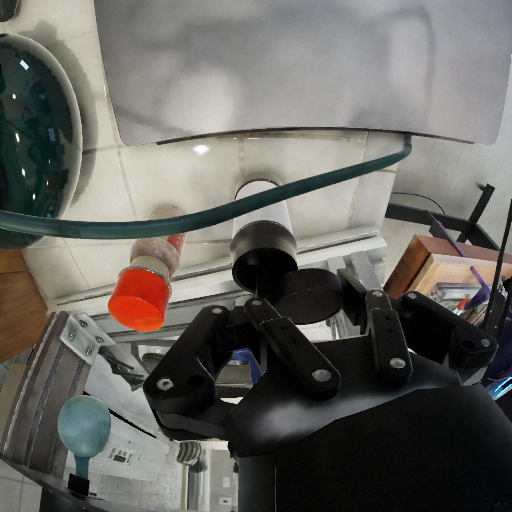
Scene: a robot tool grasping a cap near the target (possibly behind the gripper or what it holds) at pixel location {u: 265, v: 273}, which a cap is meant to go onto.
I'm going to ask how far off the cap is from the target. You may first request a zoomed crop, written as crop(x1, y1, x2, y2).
crop(180, 140, 410, 370)
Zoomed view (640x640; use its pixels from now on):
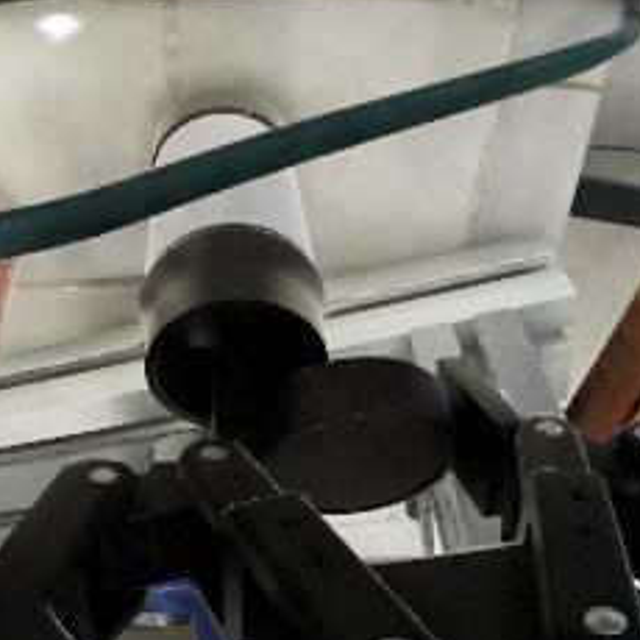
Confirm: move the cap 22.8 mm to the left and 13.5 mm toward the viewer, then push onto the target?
No. Tilt the cap's rear end 8° toward the viewer, pivoting on its leading end. Then make that move, and slide it straight on.
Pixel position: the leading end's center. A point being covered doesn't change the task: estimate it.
(348, 417)
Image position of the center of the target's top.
(236, 370)
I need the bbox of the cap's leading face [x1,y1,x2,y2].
[248, 355, 446, 466]
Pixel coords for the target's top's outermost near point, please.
(221, 300)
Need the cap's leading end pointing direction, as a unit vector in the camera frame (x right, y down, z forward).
[-0.02, -0.76, 0.65]
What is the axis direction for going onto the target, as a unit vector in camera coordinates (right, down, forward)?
[-0.03, -0.66, 0.75]
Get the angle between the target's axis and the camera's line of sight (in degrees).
45
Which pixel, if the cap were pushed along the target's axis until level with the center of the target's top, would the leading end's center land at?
(343, 396)
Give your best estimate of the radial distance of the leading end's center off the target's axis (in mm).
26.5
